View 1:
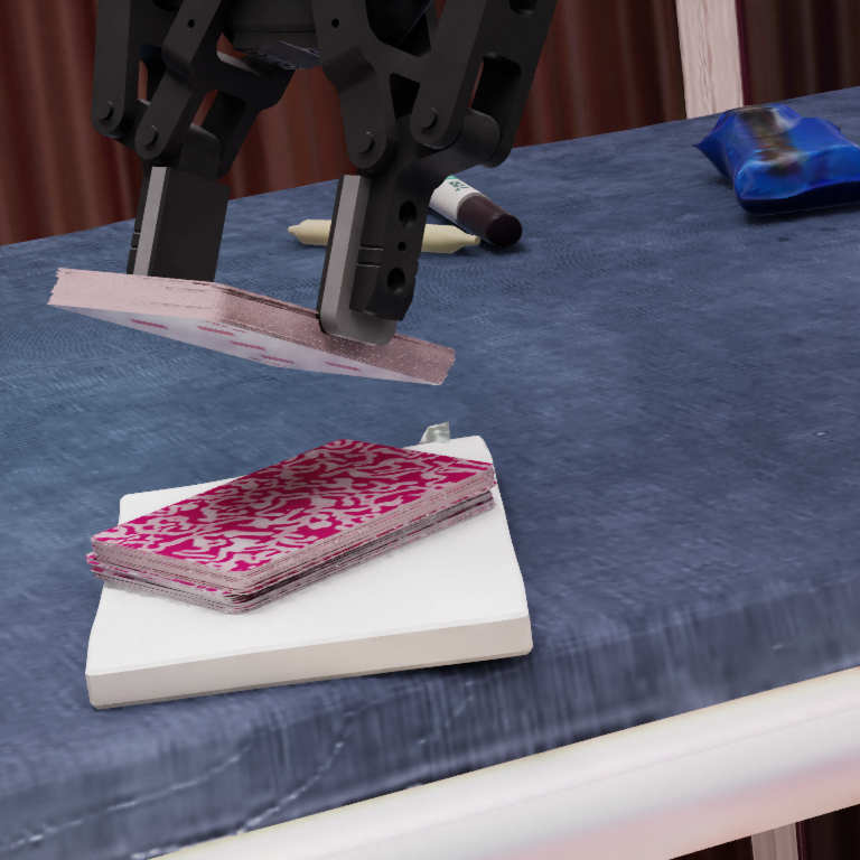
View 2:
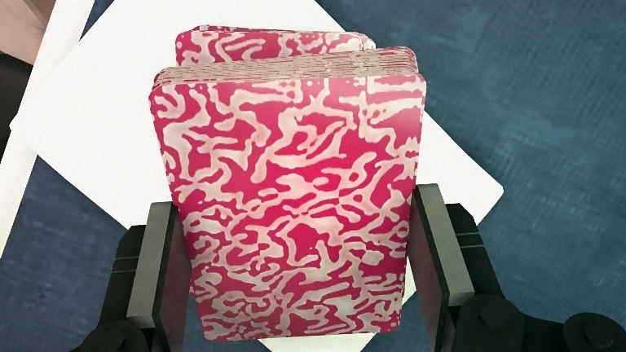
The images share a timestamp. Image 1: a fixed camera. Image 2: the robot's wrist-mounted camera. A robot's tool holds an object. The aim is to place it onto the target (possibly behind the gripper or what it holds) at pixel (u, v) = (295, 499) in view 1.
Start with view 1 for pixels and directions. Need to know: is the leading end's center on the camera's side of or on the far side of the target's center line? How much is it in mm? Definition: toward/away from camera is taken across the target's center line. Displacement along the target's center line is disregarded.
6.0 mm to the far side
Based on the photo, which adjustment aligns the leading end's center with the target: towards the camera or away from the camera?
towards
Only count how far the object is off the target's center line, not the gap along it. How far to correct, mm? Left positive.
-6.2 mm
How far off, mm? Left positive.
6.2 mm
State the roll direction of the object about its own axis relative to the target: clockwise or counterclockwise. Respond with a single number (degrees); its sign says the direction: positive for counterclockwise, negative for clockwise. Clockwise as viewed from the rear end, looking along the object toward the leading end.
+6
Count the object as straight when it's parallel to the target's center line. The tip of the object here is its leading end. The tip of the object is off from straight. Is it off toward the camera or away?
toward
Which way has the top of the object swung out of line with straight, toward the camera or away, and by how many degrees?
Away from the camera, 18°
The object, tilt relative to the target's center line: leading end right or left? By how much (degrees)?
18° left
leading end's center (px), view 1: (249, 347)
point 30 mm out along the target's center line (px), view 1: (279, 382)
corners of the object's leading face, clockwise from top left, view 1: (39, 305), (216, 324), (448, 388), (277, 367)
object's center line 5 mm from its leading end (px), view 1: (253, 327)
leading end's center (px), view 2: (299, 203)
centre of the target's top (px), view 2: (269, 171)
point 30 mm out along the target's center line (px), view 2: (267, 197)
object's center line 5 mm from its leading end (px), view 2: (299, 216)
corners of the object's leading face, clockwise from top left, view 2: (151, 65), (416, 44), (404, 301), (215, 316)
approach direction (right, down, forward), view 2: [-0.05, -0.25, 0.97]
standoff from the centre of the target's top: 38.1 mm
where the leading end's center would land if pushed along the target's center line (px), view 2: (296, 169)
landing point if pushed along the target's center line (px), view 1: (269, 495)
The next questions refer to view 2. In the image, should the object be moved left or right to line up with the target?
Left
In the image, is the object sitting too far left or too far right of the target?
Right
